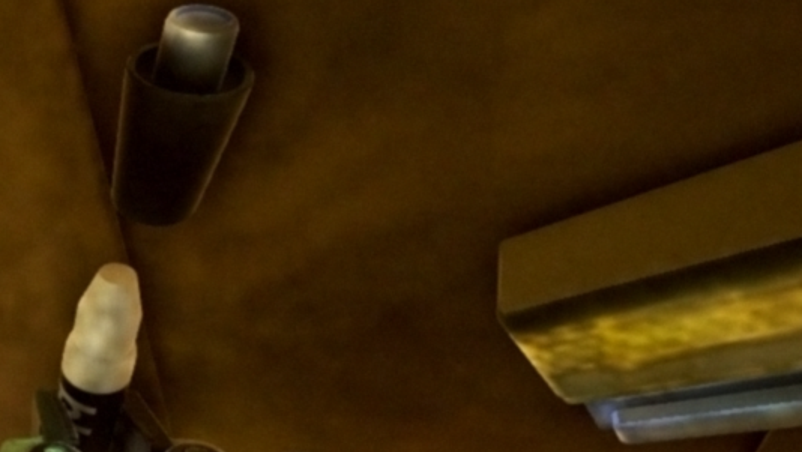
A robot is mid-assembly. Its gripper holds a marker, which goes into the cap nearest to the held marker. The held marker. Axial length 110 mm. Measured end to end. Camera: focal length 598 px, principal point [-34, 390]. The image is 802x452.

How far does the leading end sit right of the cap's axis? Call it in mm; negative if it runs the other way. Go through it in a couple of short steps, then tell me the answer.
Leading end at [117, 273], cap at [153, 199]
Gap along the axis ≈ 21.4 mm
Pushed straight in, it lands at [139, 186]
Its miss has a component of 16.6 px left
Scale that way ≈ 5.53 px/mm
Offset = 16.6 / 5.53 = 3.0 mm
Final answer: -3.0
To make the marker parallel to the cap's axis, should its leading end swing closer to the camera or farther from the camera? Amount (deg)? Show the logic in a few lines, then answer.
Leading end at [117, 273]
50 mm back along its center line: [83, 424]
If it were straight, that would be at [84, 408]
The difference has a component of 16.3 px closer to the camera
At about 2.9 px/mm, that's 16.3 / 2.9 = 5.6 mm
Its tail end leans asin(5.6 / 50) = 6° that way, so its leading end points farther from the camera
Final answer: 6° closer
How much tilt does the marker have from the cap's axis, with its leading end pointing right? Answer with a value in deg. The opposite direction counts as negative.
-1
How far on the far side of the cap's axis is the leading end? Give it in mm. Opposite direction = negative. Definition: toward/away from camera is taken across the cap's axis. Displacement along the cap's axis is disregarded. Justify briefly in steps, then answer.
Leading end at [117, 273], cap at [153, 199]
Gap along the axis ≈ 21.4 mm
Pushed straight in, it lands at [139, 186]
Its miss has a component of 10.3 px farther from the camera
Scale that way ≈ 3.18 px/mm
Offset = 10.3 / 3.18 = 3.2 mm
Final answer: +3.2
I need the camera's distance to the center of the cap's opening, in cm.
12.0 cm
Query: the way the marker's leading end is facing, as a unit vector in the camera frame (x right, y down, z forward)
[0.01, -0.69, -0.72]
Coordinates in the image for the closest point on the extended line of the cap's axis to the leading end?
[129, 286]
